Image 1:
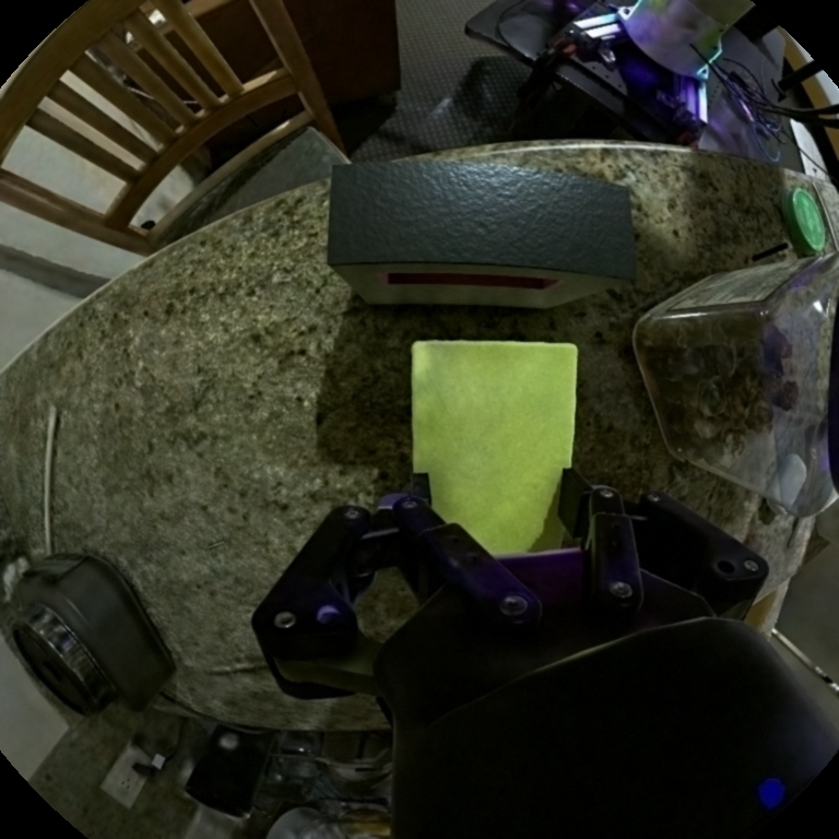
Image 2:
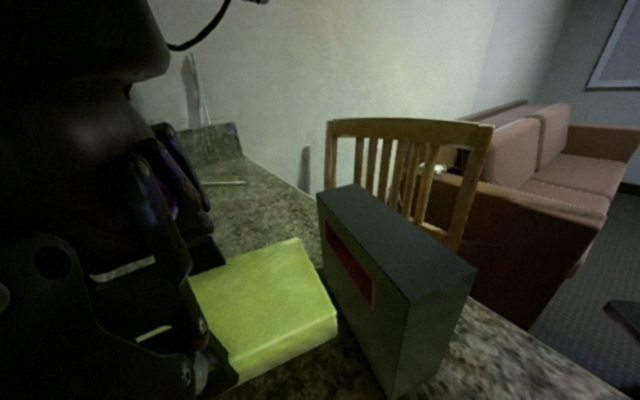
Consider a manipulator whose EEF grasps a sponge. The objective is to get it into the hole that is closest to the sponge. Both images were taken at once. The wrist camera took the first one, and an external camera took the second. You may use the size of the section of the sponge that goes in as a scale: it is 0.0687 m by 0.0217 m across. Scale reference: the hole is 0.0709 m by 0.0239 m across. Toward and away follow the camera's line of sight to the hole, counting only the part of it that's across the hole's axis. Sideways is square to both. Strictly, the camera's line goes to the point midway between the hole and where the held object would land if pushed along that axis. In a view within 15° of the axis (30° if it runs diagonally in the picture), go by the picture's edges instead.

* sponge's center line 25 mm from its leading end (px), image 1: (493, 400)
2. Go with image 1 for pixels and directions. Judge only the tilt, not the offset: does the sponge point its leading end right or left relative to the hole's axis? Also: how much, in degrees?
1 deg left
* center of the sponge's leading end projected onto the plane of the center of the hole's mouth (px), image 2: (350, 264)
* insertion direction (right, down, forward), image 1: [0.00, -0.98, -0.18]
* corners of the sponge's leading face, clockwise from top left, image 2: (298, 235), (338, 311), (339, 335), (302, 256)
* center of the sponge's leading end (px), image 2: (316, 277)
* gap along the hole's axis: 26 mm
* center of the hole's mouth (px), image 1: (471, 279)
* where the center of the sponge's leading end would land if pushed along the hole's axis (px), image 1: (493, 280)
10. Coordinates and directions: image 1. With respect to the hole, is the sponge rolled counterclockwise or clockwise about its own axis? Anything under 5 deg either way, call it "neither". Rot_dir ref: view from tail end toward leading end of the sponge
neither
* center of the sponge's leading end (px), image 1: (493, 341)
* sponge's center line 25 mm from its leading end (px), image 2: (278, 291)
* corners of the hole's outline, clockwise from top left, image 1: (382, 273), (561, 280), (542, 289), (388, 284)
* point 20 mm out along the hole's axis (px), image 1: (471, 326)
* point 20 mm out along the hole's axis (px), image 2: (318, 265)
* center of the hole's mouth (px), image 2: (344, 255)
